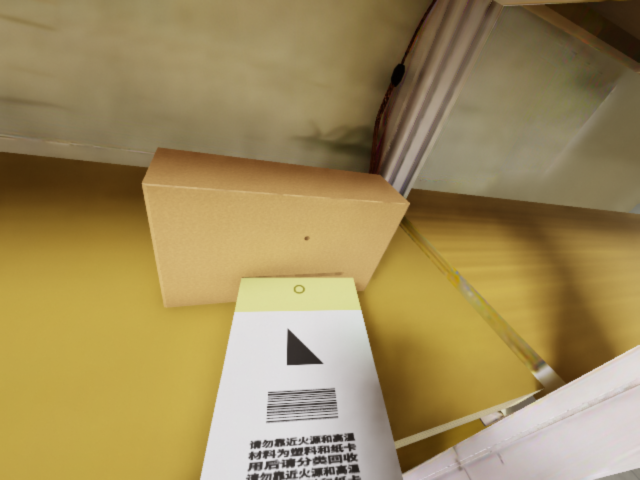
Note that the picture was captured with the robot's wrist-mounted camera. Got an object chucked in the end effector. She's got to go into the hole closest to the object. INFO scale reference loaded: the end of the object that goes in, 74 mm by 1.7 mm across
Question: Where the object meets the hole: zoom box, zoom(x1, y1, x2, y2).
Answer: zoom(150, 180, 450, 480)
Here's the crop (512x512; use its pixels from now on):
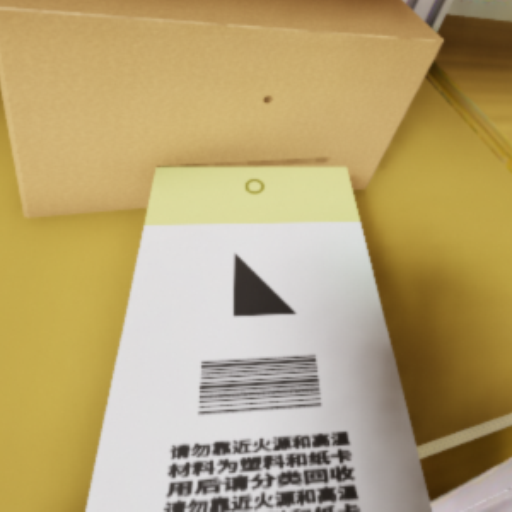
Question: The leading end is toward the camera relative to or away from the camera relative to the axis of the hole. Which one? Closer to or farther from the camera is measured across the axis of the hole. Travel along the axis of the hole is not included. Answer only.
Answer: toward
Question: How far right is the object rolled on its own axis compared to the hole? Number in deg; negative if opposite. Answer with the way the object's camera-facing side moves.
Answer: -9
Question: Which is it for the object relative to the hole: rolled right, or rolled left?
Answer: left
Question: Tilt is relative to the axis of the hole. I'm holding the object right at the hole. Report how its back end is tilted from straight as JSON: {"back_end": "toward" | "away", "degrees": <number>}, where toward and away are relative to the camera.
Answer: {"back_end": "toward", "degrees": 3}
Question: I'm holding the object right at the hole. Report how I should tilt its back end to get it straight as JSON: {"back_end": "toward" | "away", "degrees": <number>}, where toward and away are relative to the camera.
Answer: {"back_end": "away", "degrees": 3}
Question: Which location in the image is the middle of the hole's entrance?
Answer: (250, 164)
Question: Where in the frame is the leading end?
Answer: (254, 167)
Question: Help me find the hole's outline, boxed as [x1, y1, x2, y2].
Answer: [155, 157, 331, 172]
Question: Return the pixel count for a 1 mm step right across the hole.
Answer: 2.4
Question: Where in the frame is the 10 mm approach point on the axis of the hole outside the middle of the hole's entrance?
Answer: (255, 182)
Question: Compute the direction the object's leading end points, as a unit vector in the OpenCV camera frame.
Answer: [-0.08, -0.65, 0.76]
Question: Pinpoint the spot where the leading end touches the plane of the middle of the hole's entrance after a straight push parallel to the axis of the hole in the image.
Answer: (248, 149)
